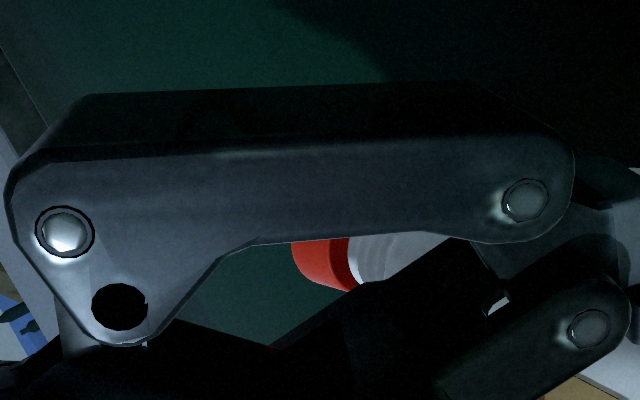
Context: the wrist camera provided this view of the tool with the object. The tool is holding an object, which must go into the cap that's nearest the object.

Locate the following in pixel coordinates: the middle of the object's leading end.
[380, 243]
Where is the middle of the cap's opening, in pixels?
[364, 245]
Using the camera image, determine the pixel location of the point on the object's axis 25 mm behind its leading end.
[445, 271]
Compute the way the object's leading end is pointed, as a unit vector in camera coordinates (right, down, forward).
[-0.56, -0.21, 0.80]
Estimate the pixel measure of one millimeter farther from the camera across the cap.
2.4
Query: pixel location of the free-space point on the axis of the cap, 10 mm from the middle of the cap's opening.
[389, 249]
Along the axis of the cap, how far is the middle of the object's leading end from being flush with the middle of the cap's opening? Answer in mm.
15 mm
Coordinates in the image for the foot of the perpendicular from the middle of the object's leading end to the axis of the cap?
[402, 252]
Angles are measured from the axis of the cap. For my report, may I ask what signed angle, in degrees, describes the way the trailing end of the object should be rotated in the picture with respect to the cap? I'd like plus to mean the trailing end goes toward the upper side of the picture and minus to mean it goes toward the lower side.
+8°
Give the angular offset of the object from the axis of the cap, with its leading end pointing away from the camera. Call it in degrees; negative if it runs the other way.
+4
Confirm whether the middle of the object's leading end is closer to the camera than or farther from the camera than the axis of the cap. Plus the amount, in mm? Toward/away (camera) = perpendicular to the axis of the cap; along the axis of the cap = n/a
9 mm closer
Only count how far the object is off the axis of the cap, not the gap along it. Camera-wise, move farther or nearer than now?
Farther
